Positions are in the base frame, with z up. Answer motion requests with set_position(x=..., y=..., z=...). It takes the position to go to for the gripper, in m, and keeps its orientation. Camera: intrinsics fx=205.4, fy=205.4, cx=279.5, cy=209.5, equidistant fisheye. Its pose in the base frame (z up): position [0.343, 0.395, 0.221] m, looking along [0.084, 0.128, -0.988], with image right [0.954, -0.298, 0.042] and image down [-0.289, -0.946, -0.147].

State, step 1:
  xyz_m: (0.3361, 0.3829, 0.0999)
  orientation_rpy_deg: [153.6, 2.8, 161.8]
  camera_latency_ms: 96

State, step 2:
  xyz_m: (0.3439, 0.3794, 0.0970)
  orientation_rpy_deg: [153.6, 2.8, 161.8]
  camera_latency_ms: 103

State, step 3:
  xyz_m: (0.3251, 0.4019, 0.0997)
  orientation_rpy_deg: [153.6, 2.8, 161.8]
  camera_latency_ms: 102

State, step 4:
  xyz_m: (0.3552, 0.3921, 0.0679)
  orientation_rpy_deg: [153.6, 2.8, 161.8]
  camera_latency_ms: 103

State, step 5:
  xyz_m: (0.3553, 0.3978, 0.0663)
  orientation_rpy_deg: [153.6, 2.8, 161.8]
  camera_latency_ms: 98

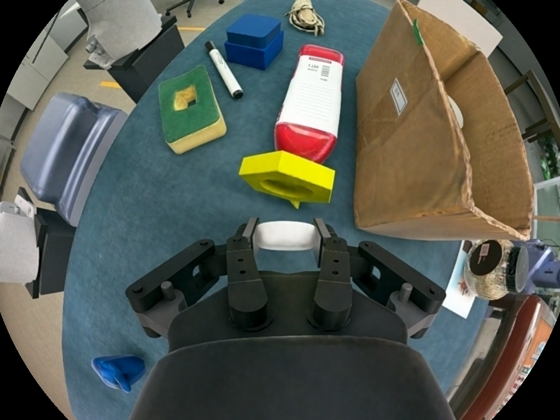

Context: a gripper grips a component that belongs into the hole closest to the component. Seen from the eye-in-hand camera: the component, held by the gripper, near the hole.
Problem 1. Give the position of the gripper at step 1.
(0.3361, 0.3829, 0.0999)

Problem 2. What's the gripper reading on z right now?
0.0663
